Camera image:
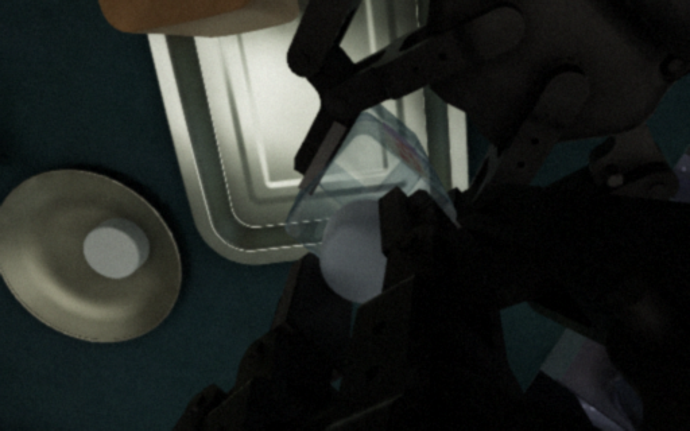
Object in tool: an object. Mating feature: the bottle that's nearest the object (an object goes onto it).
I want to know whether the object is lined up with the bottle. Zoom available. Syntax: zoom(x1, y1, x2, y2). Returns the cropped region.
zoom(310, 160, 500, 350)
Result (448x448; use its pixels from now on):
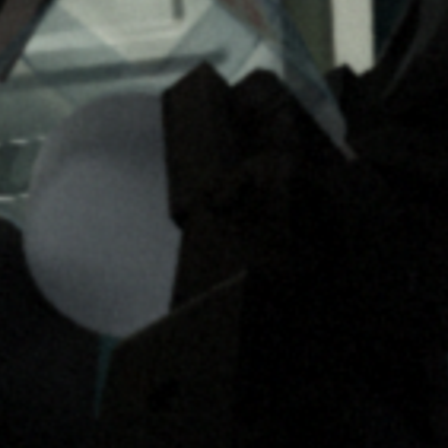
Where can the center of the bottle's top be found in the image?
[138, 157]
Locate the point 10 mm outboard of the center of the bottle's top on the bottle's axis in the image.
[138, 183]
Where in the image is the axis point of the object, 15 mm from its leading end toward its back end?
[136, 243]
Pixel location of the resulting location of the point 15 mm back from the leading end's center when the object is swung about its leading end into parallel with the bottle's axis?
[136, 237]
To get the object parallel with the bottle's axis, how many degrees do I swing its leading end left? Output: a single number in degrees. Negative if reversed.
0.3
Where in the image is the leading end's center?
[137, 190]
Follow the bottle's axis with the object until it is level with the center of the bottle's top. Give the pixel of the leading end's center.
[137, 157]
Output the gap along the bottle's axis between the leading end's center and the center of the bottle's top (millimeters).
12.7 mm
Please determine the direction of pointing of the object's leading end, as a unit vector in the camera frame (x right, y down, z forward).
[0.05, -0.39, 0.92]
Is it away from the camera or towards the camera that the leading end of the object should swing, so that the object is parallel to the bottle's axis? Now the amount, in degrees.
away, 3.4 degrees
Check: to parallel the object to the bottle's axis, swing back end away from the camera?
no
